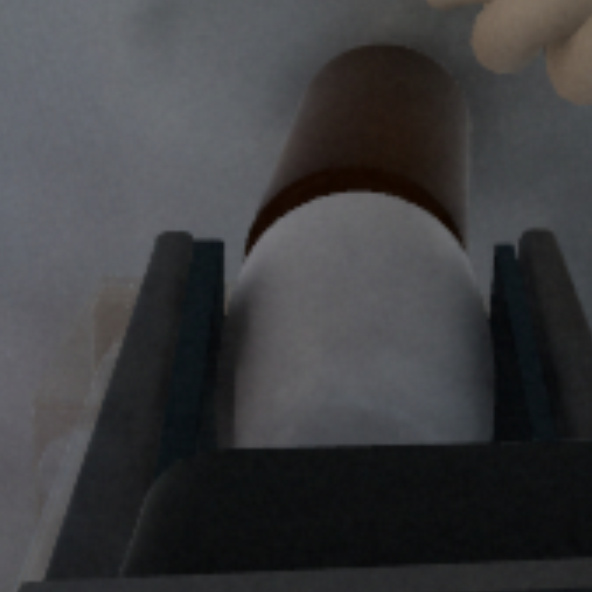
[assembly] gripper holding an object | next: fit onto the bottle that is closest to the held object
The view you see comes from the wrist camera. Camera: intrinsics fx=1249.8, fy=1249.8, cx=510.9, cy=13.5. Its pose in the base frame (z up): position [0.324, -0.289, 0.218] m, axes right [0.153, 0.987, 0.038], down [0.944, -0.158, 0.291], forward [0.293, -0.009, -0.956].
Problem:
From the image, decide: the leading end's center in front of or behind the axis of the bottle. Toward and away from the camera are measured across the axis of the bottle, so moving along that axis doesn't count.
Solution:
In front
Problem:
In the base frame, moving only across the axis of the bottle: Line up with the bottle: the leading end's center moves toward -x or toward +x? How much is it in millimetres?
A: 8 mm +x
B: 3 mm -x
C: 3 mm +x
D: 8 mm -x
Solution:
A
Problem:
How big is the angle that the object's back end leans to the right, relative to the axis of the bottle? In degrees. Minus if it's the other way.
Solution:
3
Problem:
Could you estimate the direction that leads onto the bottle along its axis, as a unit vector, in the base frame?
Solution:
[0.00, 0.00, -1.00]
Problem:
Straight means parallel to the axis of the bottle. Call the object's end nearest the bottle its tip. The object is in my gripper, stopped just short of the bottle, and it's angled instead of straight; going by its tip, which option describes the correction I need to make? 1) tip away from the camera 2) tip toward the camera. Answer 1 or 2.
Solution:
2
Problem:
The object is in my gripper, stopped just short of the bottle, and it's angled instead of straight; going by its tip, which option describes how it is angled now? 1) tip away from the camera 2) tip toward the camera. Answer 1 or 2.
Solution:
1
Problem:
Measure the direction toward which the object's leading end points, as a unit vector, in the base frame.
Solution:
[0.15, -0.11, -0.98]
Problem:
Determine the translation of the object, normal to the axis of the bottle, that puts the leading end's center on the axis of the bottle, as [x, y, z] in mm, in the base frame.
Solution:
[7.7, -3.5, 0.0]
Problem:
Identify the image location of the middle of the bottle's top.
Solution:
(355, 279)
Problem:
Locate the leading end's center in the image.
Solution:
(357, 308)
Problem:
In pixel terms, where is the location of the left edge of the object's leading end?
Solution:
(234, 294)
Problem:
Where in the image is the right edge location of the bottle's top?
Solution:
(461, 294)
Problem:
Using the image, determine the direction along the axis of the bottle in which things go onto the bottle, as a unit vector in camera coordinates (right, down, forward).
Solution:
[-0.04, -0.29, 0.96]
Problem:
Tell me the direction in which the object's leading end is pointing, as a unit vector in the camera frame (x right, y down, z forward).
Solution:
[-0.12, -0.13, 0.98]
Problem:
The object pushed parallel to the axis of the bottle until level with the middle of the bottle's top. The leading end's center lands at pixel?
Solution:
(369, 226)
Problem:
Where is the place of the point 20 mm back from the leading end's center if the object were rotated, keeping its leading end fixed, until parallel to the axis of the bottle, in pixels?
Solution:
(341, 406)
